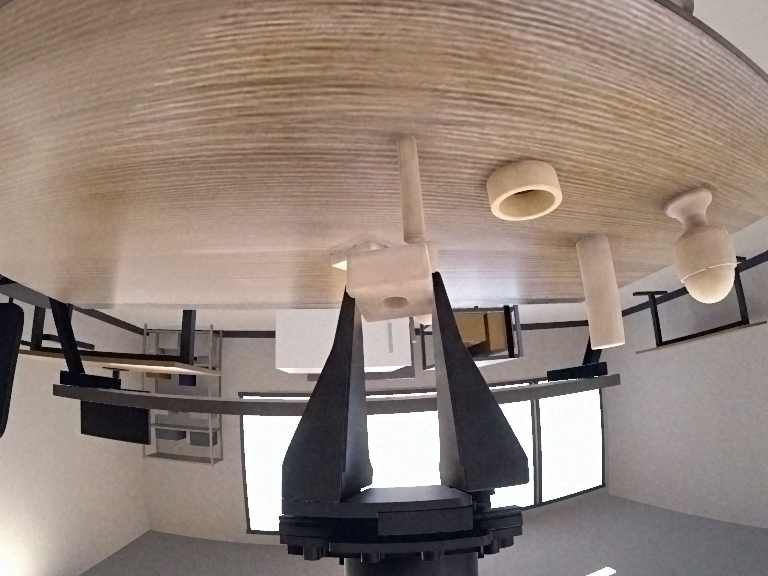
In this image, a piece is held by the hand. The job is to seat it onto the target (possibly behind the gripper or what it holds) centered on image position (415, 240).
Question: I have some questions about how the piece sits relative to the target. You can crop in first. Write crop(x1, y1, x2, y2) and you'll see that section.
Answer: crop(320, 200, 450, 330)
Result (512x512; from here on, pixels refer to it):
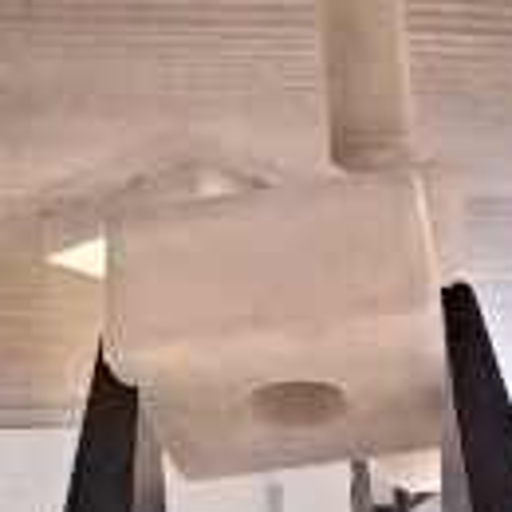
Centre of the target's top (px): (374,158)
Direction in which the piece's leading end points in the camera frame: [-0.04, -0.87, 0.50]
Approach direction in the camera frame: [-0.04, -0.96, 0.27]
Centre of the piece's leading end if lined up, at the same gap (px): (381,246)

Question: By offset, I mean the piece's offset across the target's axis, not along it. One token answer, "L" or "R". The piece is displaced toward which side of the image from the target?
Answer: L

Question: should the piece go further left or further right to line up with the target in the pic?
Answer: further right

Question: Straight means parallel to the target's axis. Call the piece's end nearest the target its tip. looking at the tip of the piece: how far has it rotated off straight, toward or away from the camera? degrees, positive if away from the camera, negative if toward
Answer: +14.0°

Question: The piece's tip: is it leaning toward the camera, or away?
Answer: away

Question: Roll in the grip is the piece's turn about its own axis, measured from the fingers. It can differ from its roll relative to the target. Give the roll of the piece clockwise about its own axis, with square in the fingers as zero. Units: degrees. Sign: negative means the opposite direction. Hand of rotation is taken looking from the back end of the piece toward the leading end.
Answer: -8.9

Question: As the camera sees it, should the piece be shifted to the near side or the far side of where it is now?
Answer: the near side

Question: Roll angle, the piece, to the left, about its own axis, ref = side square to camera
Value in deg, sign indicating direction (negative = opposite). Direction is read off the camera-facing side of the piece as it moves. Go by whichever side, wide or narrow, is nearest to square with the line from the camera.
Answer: 9.7
